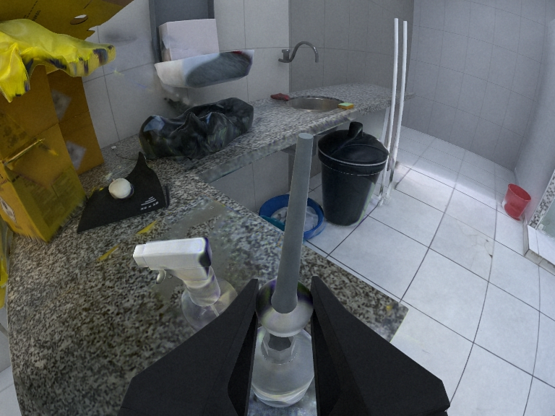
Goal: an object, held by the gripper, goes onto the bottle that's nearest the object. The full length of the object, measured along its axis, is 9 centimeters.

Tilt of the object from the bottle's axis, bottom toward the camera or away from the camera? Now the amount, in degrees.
17° away
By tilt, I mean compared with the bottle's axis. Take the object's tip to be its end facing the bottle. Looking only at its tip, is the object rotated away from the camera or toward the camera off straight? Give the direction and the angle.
Away from the camera, 17°
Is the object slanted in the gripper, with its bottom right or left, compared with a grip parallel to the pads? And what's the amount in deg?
0°
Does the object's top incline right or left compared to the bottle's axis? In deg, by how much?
0°
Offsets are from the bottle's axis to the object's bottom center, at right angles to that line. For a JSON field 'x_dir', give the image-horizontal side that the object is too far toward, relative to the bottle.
right
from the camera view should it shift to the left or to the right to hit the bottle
to the left
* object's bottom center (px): (284, 312)
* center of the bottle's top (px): (279, 338)
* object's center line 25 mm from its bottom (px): (284, 300)
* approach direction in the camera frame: [0.01, 0.79, 0.61]
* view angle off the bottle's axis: 22°
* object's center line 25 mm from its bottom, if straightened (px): (284, 283)
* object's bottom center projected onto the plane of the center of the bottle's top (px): (283, 338)
